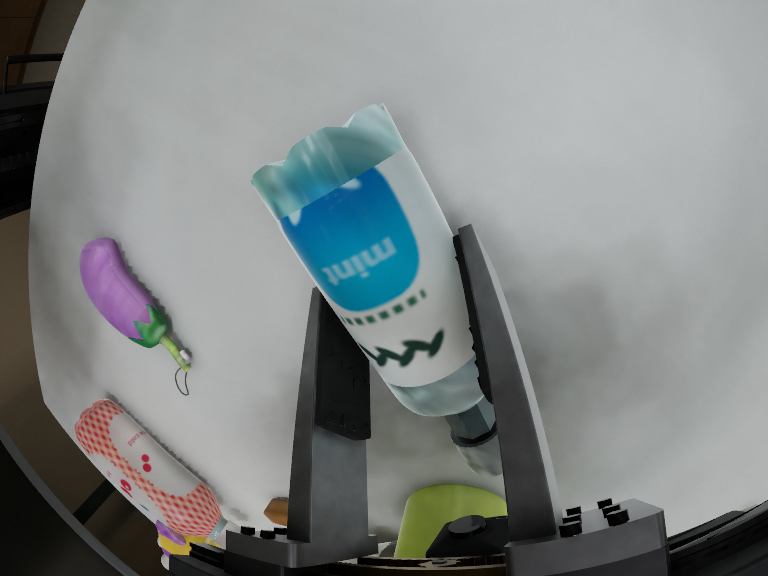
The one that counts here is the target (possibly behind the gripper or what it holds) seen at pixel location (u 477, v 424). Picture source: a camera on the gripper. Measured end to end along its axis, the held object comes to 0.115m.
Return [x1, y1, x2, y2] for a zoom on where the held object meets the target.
[360, 270, 560, 470]
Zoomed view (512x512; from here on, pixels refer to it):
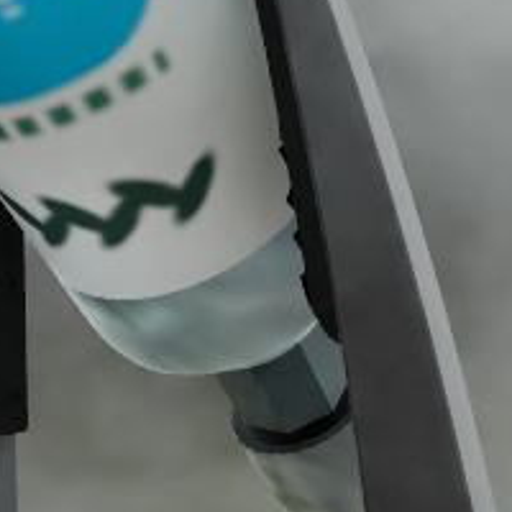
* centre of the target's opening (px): (301, 394)
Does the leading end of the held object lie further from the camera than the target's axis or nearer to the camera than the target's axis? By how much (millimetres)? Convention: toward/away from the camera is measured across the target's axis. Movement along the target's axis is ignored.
2 mm nearer
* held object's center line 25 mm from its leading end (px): (235, 278)
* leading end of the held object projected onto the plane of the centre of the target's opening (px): (303, 400)
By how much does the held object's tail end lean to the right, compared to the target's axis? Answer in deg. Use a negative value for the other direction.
0
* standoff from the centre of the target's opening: 5 mm
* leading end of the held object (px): (292, 382)
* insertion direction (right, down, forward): [0.50, 0.83, 0.24]
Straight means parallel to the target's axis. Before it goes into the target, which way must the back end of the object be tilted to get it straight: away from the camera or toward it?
The back end must be tilted 8° away from the camera.
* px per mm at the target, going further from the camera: 4.0
